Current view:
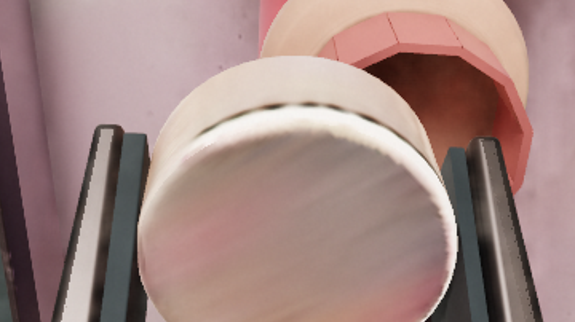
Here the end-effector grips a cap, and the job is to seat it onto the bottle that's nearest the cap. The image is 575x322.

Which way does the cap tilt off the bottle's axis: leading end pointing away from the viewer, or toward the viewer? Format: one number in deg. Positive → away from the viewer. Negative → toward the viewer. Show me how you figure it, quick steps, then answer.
If it were straight, the cap would be seen about 28° from end-on
It's seen about 33° from end-on
Its rear end leans 33 - 28 = 5° away from the viewer, so its leading end points toward the viewer
Answer: -5

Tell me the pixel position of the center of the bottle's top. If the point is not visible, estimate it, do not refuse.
(414,152)

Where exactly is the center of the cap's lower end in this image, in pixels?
(291,179)

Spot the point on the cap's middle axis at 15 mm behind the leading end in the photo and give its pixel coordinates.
(294,242)

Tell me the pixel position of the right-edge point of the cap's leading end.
(431,153)

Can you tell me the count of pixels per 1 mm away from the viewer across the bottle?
5.9

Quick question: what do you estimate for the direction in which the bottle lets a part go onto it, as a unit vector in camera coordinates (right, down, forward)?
[0.03, -0.40, 0.92]

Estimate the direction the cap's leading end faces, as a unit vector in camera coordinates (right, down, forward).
[0.02, -0.48, 0.88]

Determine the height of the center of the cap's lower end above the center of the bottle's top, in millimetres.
6.0 mm

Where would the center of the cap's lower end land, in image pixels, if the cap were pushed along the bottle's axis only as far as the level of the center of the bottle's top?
(290,160)

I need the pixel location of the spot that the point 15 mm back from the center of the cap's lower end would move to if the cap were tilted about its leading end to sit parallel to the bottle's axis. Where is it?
(293,233)
